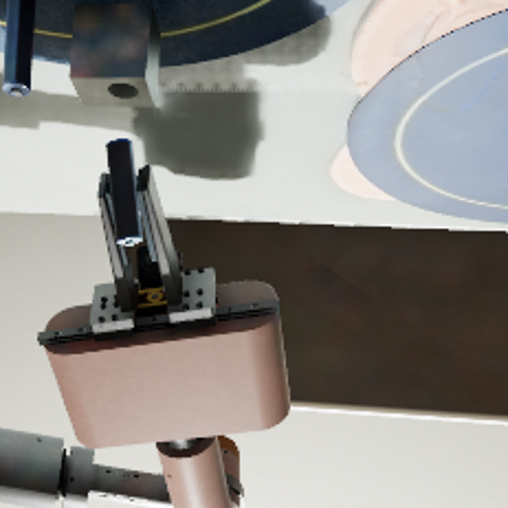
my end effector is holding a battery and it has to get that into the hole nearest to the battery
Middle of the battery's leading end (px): (118, 142)
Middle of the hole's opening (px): (123, 90)
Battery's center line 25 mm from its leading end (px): (124, 193)
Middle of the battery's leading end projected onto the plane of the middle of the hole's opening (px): (123, 89)

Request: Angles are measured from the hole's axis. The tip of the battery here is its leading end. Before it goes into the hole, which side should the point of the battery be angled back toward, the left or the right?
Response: It should be angled back toward the right.

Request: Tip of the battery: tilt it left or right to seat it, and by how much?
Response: Right by 12°

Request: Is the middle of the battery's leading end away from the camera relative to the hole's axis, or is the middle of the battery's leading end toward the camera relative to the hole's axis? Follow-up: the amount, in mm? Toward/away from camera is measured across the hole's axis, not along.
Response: Unclear from this view: somewhere between 7.0 mm toward and 3.0 mm away. I'd look again from closer, or from another side.
